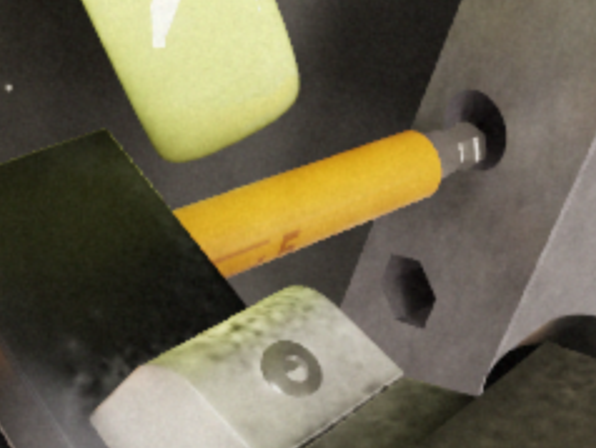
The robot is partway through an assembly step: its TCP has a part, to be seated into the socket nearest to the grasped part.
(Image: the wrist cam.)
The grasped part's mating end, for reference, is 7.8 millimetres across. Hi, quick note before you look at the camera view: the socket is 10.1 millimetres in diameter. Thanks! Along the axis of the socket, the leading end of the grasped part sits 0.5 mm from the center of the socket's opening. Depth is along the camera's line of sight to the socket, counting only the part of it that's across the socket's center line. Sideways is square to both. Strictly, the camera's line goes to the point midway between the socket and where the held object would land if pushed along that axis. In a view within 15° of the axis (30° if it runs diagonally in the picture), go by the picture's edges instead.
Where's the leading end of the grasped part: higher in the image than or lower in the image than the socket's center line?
Lower

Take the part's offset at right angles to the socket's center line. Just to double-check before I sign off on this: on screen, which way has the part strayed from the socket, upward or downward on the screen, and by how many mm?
Downward, 1.3 mm

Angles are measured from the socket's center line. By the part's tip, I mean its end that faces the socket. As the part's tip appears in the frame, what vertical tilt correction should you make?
Tip tilted down

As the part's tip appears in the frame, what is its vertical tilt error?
Tip tilted up
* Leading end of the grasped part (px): (474, 141)
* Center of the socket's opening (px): (474, 129)
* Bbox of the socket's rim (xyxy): [443, 89, 506, 170]
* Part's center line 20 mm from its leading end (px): (365, 182)
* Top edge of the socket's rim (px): (462, 90)
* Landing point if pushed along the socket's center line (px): (476, 140)
